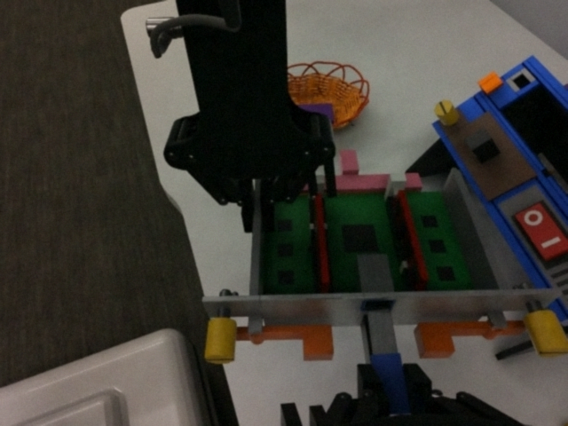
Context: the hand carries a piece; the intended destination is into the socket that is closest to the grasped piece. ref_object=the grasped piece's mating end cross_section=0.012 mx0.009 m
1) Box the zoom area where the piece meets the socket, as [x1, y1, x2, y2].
[310, 280, 450, 420]
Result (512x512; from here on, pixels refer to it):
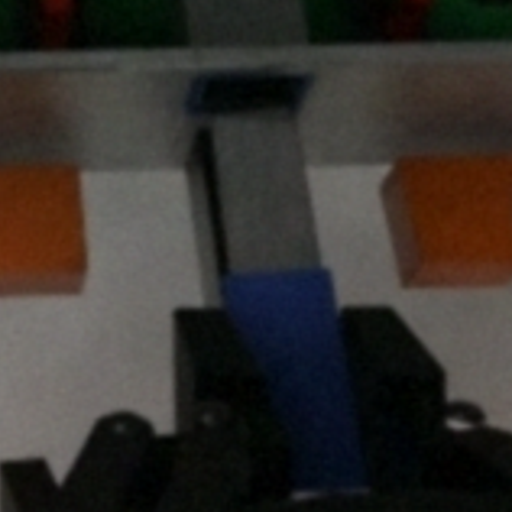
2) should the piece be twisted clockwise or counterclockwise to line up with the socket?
clockwise
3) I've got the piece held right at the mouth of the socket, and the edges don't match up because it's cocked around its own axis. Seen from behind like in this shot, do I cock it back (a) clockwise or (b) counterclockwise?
a
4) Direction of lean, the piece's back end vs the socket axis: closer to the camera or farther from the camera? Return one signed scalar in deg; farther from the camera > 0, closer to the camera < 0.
2
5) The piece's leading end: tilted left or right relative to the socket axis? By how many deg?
1 deg right
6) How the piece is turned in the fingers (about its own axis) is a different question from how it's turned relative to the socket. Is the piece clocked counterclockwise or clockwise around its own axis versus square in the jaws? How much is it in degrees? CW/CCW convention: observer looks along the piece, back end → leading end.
14 deg counterclockwise
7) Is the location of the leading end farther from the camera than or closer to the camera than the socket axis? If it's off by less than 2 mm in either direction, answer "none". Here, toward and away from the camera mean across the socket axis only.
none
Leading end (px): (252,118)
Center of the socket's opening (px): (248,95)
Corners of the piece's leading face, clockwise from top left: (211,111), (290,104), (292,124), (216,131)
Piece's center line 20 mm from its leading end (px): (274,259)
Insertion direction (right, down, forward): [0.00, -0.78, 0.62]
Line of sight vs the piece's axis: 69 deg
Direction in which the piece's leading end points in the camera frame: [0.00, -0.81, 0.59]
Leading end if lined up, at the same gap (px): (252,117)
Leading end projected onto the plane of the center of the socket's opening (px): (249,96)
